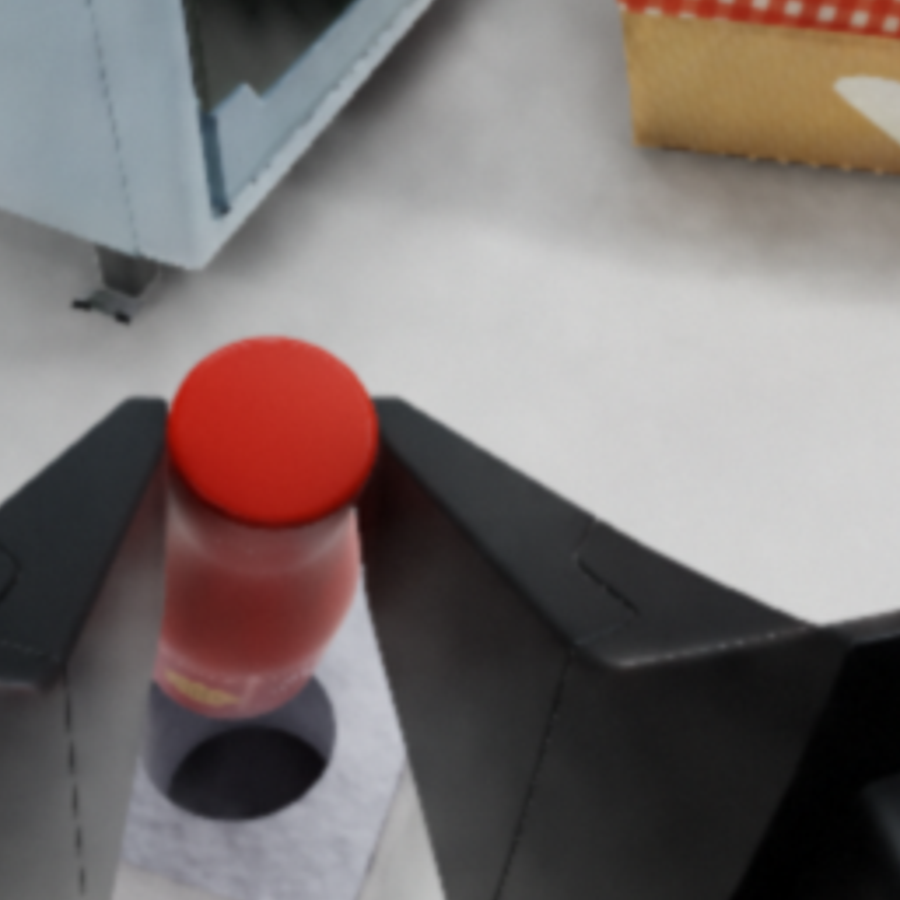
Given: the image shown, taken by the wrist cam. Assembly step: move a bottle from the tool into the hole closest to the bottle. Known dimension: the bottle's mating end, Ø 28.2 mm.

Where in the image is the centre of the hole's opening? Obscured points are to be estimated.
(235, 731)

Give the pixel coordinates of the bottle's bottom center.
(231, 635)

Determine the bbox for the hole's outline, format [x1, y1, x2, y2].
[137, 646, 336, 821]

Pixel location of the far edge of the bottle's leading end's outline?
(216, 554)

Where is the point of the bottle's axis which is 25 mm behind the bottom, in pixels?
(240, 595)

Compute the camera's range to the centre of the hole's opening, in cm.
17.0 cm

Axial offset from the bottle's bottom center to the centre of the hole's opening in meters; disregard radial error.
0.0046 m

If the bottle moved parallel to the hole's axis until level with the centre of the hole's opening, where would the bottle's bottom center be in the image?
(233, 649)

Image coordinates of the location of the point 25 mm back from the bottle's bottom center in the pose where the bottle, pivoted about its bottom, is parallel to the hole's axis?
(214, 550)

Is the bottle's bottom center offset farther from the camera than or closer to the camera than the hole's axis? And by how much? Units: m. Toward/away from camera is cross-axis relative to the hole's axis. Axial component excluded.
0.0145 m farther

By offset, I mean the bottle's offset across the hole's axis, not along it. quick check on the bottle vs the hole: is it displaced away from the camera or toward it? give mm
away from the camera, 14.5 mm

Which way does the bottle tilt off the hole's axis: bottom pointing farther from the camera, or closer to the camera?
farther

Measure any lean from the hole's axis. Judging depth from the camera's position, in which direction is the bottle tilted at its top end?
Toward the camera's position

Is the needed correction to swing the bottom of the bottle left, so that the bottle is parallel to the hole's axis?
no
